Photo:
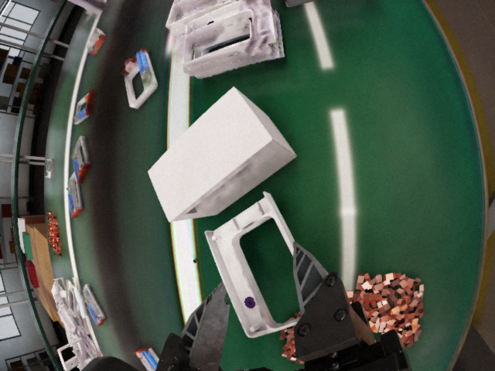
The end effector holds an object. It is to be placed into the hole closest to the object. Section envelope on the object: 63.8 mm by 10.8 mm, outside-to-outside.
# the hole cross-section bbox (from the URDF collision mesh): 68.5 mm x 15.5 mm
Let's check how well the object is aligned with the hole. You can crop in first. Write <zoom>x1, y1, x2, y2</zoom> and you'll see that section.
<zoom>100, 121, 350, 371</zoom>
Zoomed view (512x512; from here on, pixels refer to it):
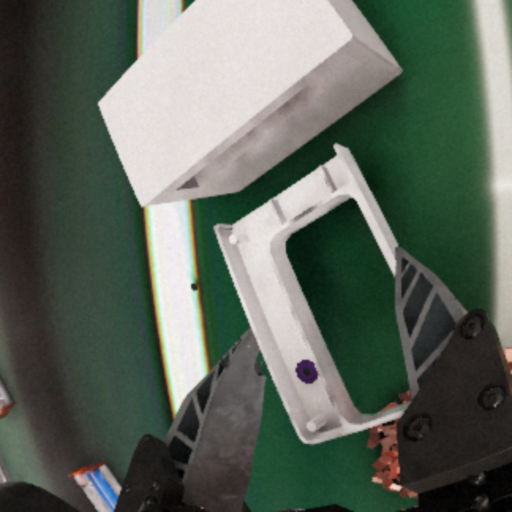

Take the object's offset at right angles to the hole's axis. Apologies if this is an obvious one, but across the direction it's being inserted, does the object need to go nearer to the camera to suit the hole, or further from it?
nearer

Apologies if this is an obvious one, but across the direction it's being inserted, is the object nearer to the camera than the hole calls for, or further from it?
further

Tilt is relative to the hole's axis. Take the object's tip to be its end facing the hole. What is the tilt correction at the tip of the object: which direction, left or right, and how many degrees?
Left, 6°

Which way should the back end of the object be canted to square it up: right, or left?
It should be canted right.

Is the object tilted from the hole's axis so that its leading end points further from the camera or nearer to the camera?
Further

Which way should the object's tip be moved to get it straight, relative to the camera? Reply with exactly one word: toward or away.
toward

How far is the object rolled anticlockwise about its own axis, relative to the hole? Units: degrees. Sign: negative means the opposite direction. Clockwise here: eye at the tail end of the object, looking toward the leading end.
-1
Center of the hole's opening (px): x=246, y=142
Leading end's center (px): x=277, y=190
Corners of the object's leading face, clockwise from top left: x=213, y=226, x=336, y=143, x=349, y=149, x=229, y=228
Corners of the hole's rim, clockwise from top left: x=175, y=190, x=307, y=85, x=325, y=90, x=199, y=187
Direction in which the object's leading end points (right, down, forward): [-0.39, -0.81, 0.45]
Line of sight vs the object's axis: 69°
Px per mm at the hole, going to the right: 2.7
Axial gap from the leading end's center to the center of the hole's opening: 19.2 mm
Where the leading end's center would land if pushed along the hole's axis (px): x=254, y=149
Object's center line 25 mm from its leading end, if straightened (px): x=309, y=245
